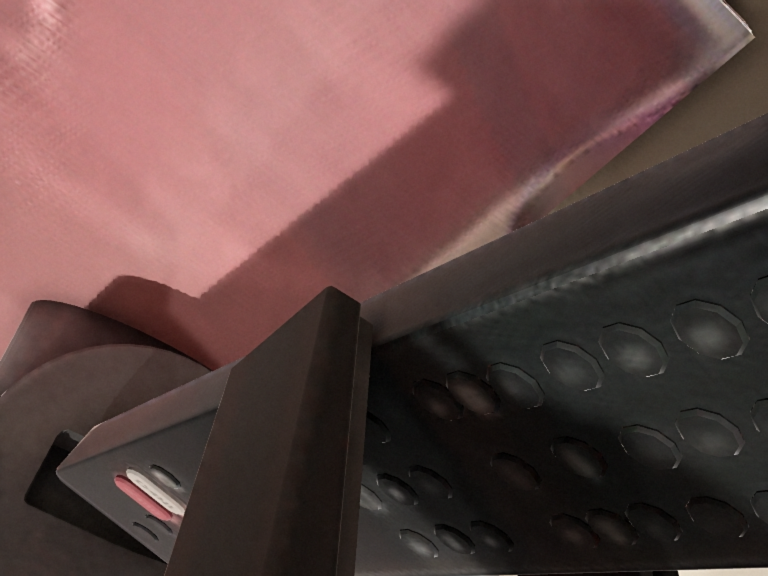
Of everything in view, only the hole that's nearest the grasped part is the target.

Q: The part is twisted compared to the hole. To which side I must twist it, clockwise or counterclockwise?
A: Counterclockwise

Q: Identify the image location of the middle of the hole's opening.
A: x=136, y=506

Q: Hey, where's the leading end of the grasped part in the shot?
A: x=143, y=506

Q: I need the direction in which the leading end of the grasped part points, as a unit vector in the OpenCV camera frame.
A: [-0.60, 0.28, 0.75]

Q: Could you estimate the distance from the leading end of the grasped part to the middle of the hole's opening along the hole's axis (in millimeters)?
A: 3.5

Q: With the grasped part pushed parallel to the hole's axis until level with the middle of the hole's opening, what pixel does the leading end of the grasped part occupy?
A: x=137, y=507

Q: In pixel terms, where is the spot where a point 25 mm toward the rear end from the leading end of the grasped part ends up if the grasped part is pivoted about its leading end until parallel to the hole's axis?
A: x=187, y=491

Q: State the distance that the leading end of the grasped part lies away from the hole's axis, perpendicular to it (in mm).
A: 0.6
